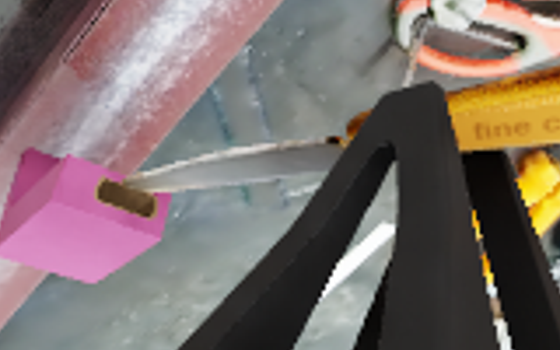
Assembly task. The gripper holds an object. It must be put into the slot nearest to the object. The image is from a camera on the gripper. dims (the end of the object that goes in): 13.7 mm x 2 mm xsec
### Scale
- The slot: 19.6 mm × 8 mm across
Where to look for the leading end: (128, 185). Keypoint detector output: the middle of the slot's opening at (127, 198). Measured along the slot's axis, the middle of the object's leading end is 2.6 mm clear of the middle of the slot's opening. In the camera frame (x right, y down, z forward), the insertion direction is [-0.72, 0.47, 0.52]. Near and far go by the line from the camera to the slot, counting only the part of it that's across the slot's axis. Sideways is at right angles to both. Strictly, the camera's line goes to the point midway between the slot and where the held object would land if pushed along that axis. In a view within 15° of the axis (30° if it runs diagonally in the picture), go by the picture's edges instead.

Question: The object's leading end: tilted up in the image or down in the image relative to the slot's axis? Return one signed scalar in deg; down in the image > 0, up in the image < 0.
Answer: -14
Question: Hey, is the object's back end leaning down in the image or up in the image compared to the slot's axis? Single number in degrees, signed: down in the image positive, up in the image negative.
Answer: 14
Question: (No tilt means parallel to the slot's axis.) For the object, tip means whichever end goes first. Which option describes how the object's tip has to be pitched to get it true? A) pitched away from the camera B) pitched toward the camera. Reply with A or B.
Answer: B
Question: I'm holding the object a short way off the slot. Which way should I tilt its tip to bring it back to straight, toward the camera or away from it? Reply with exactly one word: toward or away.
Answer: toward
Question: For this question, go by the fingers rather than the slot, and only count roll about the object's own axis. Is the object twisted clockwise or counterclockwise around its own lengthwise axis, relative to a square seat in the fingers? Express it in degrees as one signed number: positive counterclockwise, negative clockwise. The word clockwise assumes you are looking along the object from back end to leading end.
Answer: -1
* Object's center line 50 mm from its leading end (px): (216, 171)
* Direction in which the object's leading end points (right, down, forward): [-0.77, 0.18, 0.61]
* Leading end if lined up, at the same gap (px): (131, 195)
